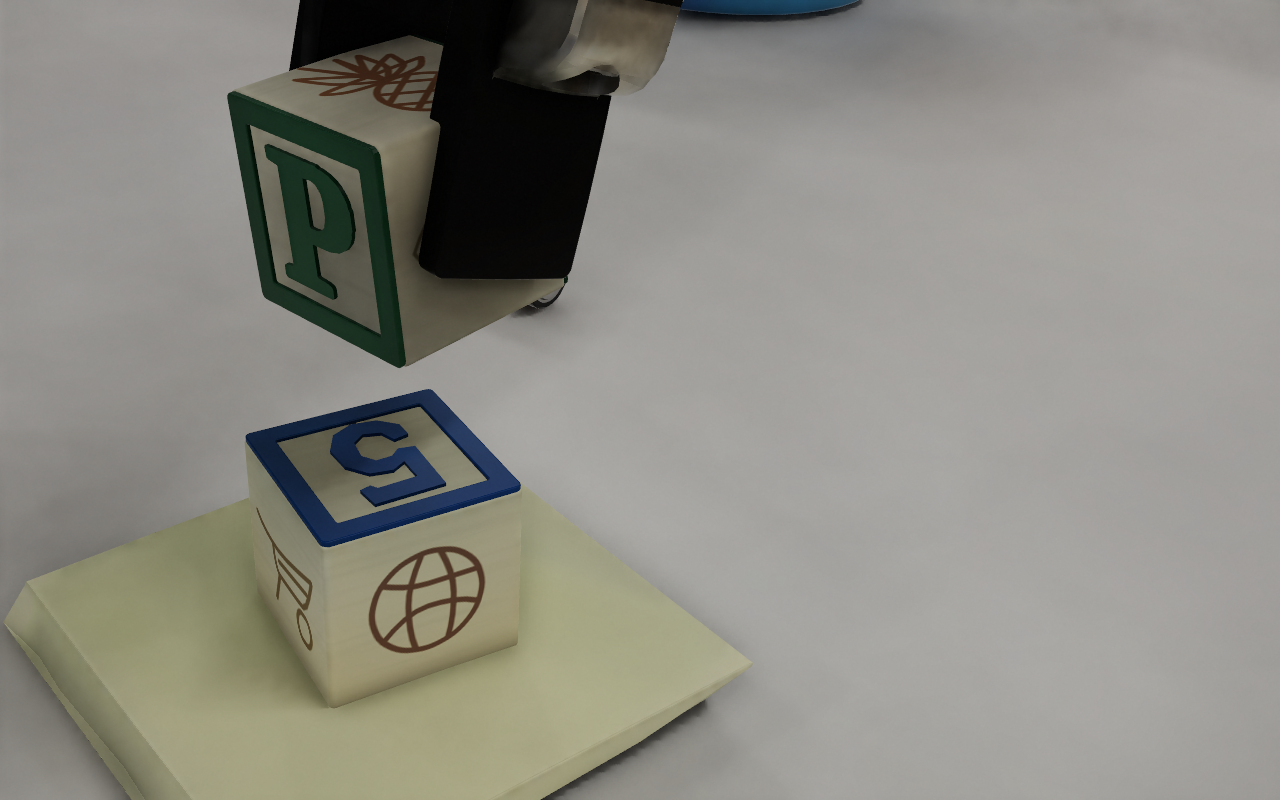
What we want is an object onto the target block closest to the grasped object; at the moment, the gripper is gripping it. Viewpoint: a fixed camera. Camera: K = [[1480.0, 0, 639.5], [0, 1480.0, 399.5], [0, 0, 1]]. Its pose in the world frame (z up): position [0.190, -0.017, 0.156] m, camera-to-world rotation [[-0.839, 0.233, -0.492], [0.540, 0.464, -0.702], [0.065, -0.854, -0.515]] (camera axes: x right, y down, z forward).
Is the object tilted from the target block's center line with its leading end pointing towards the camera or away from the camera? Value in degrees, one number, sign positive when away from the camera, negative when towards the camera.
1

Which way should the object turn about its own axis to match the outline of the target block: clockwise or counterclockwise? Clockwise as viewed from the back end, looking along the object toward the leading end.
clockwise

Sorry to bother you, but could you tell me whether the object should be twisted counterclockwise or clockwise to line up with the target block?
Clockwise

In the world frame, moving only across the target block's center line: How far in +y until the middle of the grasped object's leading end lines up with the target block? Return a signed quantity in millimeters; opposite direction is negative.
3.2

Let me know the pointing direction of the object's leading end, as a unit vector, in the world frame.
[-0.09, 0.03, -1.00]

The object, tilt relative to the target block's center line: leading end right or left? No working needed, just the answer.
right

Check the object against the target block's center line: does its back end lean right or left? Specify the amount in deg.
5° left

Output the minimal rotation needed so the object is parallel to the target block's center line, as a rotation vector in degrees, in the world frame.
[-1, -5, 0]

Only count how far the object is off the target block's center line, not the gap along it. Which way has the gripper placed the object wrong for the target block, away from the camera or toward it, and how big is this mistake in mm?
Away from the camera, 5.9 mm.

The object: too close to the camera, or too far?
Too far

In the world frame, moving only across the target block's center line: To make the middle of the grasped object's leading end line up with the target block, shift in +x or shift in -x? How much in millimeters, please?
7.3 mm +x
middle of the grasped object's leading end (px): [416, 292]
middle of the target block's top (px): [380, 459]
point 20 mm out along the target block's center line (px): [376, 333]
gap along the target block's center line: 23.1 mm
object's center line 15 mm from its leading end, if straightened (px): [414, 189]
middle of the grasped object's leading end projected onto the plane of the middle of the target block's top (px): [418, 435]
